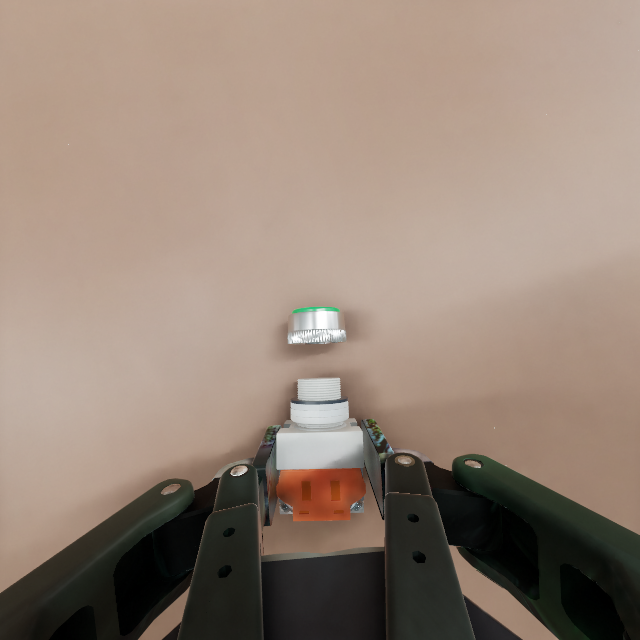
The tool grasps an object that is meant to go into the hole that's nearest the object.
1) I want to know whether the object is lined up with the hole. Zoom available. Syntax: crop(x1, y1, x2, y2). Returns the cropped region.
crop(230, 330, 480, 580)
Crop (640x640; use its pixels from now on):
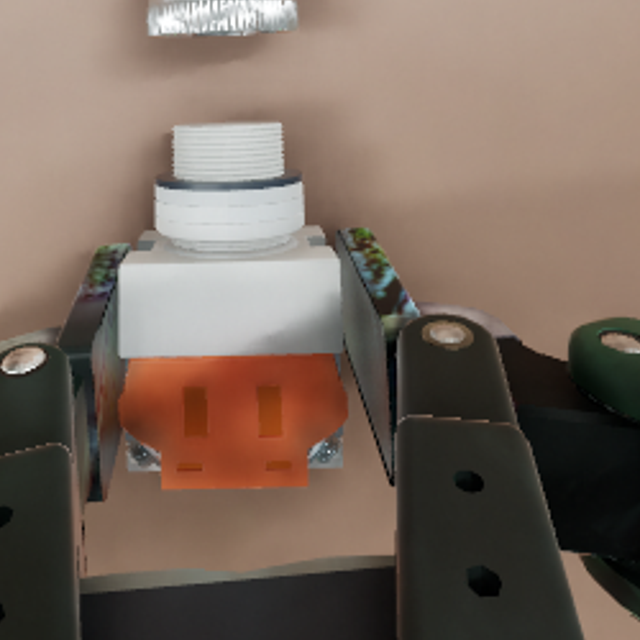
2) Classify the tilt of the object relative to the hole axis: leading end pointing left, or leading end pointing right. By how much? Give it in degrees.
right, 1°
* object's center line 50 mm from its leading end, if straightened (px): (238, 401)
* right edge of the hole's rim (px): (279, 31)
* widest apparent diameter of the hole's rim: 111 px
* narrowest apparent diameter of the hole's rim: 2 px
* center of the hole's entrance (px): (223, 34)
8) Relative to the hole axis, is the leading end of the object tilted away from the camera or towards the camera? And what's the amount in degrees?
away, 4°
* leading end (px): (227, 124)
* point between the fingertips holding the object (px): (231, 282)
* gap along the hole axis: 17 mm
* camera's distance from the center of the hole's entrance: 12.8 cm
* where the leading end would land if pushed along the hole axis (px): (223, 34)
